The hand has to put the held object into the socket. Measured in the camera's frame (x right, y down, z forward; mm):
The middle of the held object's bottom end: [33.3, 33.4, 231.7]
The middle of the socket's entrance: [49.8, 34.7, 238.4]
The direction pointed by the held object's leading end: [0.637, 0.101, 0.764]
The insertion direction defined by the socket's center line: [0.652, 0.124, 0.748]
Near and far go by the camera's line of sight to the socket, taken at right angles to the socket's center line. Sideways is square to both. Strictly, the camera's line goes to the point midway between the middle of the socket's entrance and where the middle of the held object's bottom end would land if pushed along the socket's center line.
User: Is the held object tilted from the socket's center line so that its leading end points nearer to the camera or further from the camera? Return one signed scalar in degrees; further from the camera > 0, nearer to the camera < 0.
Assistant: 1
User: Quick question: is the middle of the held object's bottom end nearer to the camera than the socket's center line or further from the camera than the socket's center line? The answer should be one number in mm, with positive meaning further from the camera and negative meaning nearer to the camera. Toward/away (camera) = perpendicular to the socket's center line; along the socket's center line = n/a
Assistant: 8
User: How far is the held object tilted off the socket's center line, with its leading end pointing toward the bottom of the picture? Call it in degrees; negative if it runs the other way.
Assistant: -1
